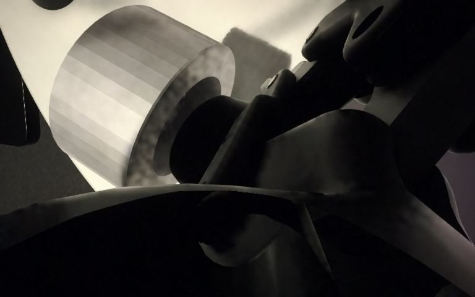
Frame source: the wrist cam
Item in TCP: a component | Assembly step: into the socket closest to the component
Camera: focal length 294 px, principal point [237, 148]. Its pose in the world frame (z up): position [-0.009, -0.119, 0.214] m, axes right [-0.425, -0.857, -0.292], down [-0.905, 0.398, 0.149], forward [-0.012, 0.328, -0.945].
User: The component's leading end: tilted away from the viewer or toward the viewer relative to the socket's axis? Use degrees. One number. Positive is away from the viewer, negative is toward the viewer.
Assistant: 10.7
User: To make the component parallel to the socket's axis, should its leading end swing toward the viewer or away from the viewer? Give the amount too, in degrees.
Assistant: Toward, 10.7°
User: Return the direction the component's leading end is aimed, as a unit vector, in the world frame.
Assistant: [0.79, 0.59, -0.19]
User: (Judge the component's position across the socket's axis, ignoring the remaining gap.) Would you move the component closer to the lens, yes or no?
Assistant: No
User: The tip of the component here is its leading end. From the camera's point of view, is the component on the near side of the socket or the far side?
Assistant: The near side.
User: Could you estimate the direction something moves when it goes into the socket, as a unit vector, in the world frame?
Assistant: [0.81, 0.59, 0.00]
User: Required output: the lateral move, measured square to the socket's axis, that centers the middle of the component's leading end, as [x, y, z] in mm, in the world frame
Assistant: [-0.2, 0.2, -3.5]
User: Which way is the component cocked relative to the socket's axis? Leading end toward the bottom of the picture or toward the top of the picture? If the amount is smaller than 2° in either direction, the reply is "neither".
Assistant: Up
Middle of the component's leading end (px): [203, 137]
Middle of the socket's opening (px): [190, 128]
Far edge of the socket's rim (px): [204, 136]
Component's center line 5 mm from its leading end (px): [211, 142]
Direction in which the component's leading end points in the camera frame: [-0.78, -0.51, 0.36]
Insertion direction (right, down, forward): [-0.85, -0.50, 0.18]
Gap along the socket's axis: 10 mm
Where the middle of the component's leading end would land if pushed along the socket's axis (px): [187, 128]
